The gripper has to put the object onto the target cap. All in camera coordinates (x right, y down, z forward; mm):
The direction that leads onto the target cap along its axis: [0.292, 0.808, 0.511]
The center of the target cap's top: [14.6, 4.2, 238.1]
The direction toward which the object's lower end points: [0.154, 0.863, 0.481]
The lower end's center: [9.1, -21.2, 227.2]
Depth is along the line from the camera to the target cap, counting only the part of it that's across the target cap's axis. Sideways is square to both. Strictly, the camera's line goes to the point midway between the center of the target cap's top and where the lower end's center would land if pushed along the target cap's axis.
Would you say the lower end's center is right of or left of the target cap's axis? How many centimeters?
0.32 cm right
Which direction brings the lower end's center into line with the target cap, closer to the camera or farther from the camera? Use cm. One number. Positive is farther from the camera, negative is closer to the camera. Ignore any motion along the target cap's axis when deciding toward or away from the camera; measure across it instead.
-0.40
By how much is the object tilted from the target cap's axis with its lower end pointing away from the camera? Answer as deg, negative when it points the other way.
-2
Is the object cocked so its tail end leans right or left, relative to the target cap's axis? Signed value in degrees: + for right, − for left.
8
